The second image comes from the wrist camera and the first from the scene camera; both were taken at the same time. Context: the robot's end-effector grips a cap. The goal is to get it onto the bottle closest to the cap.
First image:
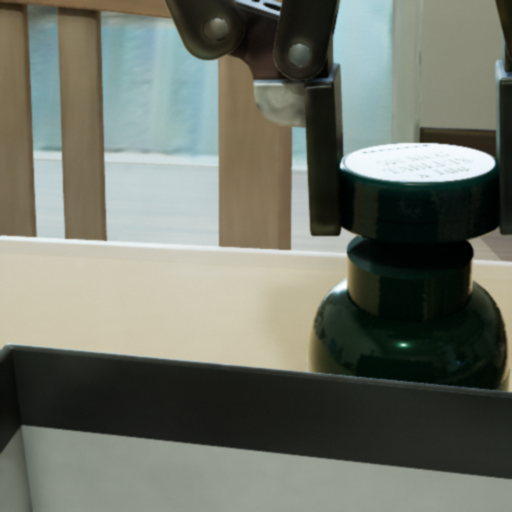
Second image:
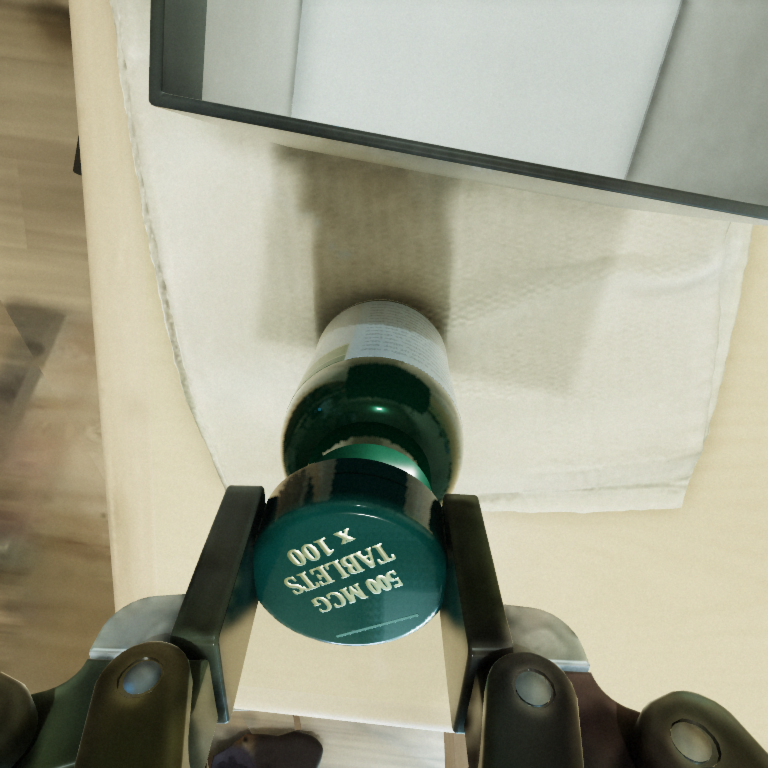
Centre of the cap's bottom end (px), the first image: (418, 219)
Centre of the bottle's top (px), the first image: (409, 250)
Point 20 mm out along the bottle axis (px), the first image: (411, 174)
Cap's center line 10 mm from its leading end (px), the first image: (419, 179)
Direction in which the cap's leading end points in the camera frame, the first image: [0.02, 0.95, 0.33]
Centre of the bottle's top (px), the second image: (366, 503)
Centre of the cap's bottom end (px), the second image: (354, 531)
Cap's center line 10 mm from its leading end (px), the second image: (350, 567)
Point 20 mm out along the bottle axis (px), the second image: (359, 562)
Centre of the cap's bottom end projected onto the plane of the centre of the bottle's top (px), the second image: (357, 511)
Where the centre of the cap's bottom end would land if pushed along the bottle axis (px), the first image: (417, 246)
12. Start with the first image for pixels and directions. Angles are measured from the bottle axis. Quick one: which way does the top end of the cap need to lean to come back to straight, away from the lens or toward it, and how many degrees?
Toward the lens, 7°
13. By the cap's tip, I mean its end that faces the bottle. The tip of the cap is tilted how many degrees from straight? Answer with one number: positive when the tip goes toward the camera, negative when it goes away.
+7°
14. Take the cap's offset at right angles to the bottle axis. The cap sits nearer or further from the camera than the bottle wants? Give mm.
Further, 2.4 mm.
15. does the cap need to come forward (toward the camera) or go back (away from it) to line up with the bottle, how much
forward, 2.4 mm
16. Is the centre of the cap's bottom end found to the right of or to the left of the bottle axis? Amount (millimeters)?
Right, 1.9 mm
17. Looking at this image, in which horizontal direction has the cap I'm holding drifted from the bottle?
To the right.
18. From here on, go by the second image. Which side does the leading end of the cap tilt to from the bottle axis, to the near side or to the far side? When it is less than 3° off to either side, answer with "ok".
Near side
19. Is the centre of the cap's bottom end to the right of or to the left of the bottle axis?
Left
